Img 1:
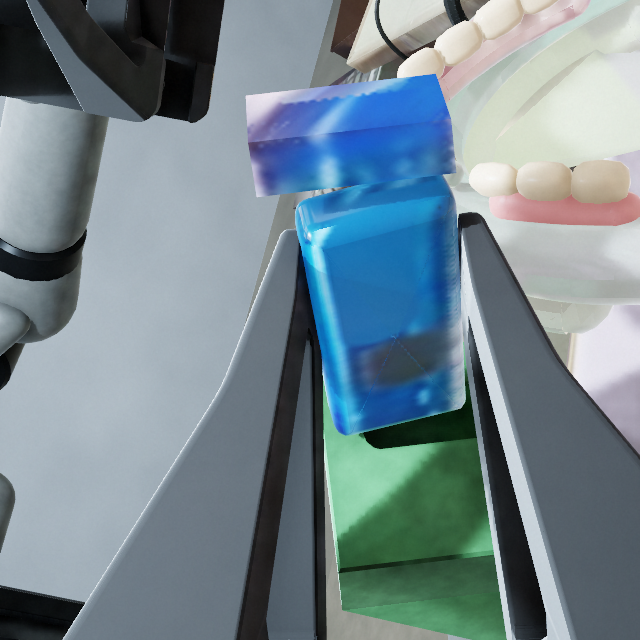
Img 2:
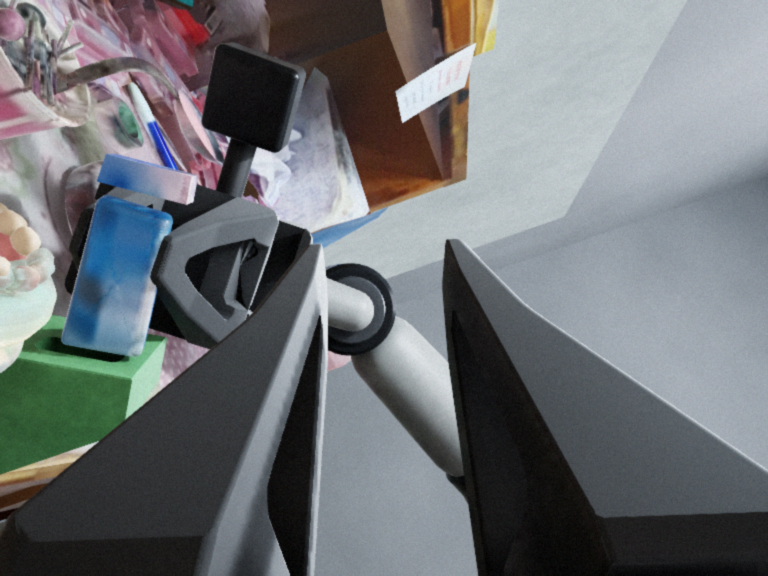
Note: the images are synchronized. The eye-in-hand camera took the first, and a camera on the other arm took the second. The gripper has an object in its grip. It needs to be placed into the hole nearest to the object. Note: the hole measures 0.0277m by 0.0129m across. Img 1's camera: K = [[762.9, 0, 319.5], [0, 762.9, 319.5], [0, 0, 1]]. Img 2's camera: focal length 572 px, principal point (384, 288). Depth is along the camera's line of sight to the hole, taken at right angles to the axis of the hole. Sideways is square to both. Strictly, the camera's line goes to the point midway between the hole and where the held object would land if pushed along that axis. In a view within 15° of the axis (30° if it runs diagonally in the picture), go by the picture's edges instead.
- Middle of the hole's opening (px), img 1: (431, 413)
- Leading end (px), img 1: (396, 406)
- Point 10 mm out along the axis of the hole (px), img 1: (435, 383)
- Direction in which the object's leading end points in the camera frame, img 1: [0.08, 0.64, 0.76]
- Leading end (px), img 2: (102, 349)
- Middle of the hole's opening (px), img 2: (82, 349)
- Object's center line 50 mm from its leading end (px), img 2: (129, 206)
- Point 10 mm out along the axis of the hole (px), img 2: (86, 321)
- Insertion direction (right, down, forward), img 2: [-0.25, 0.95, 0.18]
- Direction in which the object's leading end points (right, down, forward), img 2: [-0.27, 0.94, 0.19]
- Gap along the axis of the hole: 2 mm
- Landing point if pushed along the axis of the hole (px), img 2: (101, 354)
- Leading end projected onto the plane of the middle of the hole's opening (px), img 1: (395, 411)
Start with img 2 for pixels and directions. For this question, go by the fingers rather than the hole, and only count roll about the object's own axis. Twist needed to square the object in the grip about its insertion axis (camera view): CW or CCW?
CW
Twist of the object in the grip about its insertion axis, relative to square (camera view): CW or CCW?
CCW
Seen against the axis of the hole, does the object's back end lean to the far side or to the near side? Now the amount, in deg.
Near side, 1°
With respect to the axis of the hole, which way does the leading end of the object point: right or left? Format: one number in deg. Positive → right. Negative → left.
-1
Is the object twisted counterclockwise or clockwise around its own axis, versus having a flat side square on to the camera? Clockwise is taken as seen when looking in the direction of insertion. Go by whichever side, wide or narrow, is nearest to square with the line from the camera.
Clockwise
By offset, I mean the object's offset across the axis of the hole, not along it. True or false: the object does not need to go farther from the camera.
False
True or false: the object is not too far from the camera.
True
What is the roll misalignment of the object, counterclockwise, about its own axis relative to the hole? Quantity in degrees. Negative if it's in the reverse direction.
7
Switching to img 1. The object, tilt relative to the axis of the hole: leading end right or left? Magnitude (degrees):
Right, 1°
